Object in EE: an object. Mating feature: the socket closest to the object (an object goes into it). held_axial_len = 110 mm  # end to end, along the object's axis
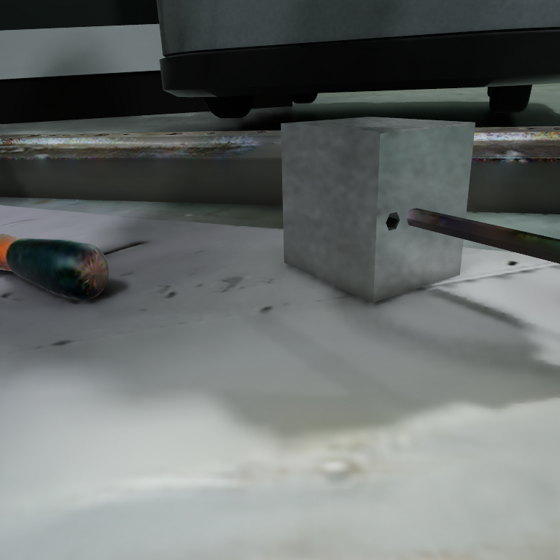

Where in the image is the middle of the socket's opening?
(392, 221)
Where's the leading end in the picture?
(412, 216)
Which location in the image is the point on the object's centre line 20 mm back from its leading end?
(468, 229)
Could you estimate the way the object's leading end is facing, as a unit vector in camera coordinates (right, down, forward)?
[-0.56, -0.27, 0.78]
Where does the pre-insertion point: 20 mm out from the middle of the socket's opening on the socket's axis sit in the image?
(443, 234)
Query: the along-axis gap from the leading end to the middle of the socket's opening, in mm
8
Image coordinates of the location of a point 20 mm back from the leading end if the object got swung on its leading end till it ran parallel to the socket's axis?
(468, 230)
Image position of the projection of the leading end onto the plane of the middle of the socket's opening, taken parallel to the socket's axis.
(392, 211)
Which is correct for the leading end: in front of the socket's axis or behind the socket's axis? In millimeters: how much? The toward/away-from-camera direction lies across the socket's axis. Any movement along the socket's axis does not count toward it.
2 mm in front
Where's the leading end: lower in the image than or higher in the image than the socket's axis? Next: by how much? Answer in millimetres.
3 mm higher
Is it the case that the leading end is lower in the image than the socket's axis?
no
